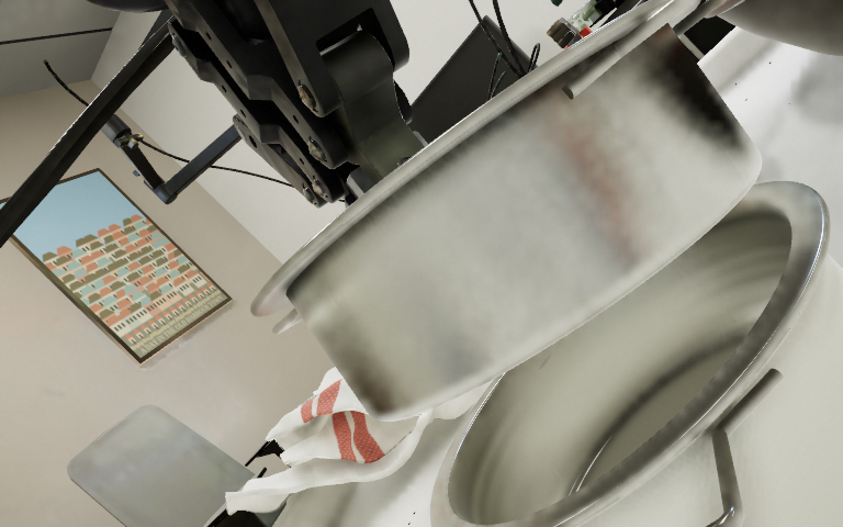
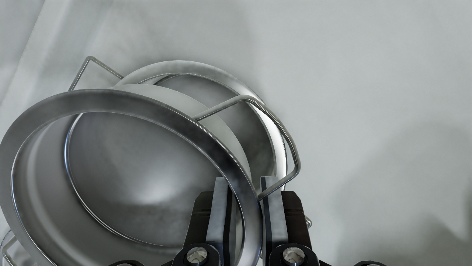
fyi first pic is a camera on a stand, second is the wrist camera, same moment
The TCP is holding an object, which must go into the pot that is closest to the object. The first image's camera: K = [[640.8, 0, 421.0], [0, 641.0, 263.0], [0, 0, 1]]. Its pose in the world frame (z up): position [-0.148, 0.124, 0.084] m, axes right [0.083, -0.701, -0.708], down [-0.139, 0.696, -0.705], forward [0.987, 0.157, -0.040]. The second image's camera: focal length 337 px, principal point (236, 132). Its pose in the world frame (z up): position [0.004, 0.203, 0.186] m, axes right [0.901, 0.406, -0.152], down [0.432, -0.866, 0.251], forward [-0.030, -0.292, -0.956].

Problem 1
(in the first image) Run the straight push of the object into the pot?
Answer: No. Tilt the object's rear end 10° left and 4° closer to the camera, pivoting on its leading end. Shift the object 2.3 mm left and 7.3 mm farther from the camera. Then guide it straight in.
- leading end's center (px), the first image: (555, 292)
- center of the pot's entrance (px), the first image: (596, 349)
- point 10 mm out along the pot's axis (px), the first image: (562, 315)
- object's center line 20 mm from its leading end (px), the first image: (496, 208)
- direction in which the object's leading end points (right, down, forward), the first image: [0.57, 0.82, -0.02]
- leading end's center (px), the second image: (155, 176)
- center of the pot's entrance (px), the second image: (183, 166)
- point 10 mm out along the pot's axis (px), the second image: (176, 173)
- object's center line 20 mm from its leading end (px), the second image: (136, 204)
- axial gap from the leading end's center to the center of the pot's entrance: 15.9 mm
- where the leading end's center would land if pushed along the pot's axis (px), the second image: (167, 164)
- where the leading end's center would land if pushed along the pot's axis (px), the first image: (613, 349)

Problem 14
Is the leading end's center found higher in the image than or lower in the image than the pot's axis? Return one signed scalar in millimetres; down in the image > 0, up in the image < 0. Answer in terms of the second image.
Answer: -0.5
